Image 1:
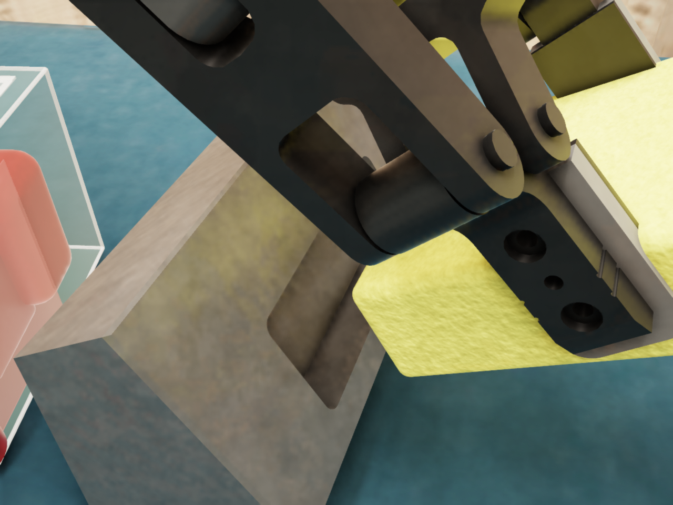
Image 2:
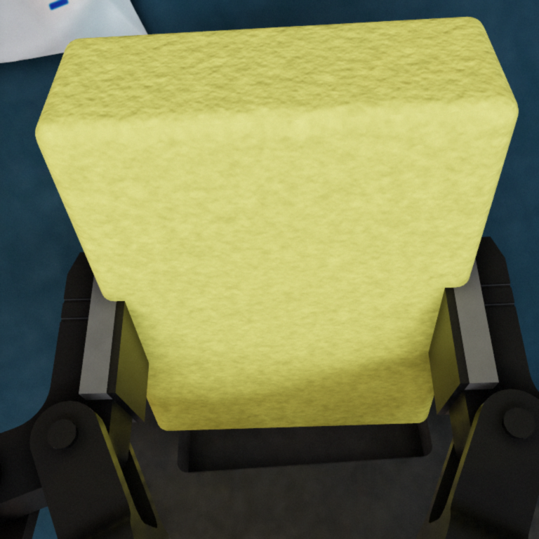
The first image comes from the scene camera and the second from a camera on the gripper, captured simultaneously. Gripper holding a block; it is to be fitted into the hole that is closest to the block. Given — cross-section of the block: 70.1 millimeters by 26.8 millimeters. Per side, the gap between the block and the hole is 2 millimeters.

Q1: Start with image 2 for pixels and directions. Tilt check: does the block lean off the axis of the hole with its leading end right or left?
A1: left

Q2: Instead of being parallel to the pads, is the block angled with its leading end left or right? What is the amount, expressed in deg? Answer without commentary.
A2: 0°

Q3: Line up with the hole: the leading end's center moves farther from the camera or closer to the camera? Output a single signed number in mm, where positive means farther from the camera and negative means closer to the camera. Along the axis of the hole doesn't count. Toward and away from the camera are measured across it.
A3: 2

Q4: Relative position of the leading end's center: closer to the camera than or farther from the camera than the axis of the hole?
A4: closer

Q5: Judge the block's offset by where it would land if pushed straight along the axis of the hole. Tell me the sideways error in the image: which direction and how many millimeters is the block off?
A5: Left, 2 mm

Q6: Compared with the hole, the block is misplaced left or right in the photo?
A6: Left

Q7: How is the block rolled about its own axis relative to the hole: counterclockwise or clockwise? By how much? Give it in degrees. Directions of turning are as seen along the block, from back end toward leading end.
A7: 2° clockwise

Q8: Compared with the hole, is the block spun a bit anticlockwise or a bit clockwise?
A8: clockwise

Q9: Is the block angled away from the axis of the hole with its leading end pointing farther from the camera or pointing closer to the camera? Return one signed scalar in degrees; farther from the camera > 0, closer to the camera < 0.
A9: -1

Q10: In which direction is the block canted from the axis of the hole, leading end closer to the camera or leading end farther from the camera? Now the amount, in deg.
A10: 1° closer
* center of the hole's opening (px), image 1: (351, 269)
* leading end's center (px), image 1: (420, 243)
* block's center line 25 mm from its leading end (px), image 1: (513, 222)
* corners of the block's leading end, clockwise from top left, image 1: (436, 132), (473, 206), (400, 380), (344, 295)
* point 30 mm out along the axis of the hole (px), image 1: (449, 245)
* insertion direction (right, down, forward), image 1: [-0.79, 0.21, 0.58]
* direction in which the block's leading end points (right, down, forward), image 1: [-0.79, 0.18, 0.59]
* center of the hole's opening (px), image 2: (300, 414)
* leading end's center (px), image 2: (290, 385)
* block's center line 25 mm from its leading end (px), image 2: (287, 333)
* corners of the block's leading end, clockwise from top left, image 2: (169, 349), (411, 340), (426, 425), (159, 433)
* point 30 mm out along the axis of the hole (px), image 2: (295, 364)
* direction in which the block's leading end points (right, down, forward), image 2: [0.06, 0.64, 0.77]
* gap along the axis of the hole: 22 mm
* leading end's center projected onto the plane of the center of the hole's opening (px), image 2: (295, 420)
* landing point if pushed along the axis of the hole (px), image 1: (350, 261)

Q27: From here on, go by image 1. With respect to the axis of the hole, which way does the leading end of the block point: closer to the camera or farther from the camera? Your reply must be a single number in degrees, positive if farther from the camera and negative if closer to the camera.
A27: 1
